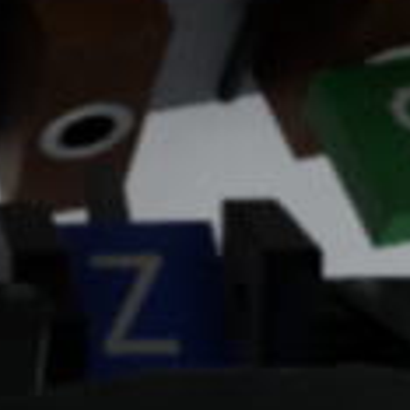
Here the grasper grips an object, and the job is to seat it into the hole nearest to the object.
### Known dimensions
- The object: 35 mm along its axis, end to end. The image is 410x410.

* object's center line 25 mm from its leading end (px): (130, 332)
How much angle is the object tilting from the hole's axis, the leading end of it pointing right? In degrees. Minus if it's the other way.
9
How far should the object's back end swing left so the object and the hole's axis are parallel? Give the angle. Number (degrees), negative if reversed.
-9
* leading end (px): (99, 168)
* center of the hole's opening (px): (86, 131)
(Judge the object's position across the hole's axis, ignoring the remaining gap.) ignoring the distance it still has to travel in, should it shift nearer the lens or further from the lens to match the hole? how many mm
nearer the lens, 2.1 mm
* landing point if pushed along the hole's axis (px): (87, 138)
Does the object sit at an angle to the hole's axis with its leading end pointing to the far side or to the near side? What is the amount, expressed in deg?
far side, 4°
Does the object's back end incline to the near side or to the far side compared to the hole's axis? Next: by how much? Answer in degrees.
near side, 4°
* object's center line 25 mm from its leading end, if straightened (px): (162, 330)
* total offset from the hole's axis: 2.1 mm
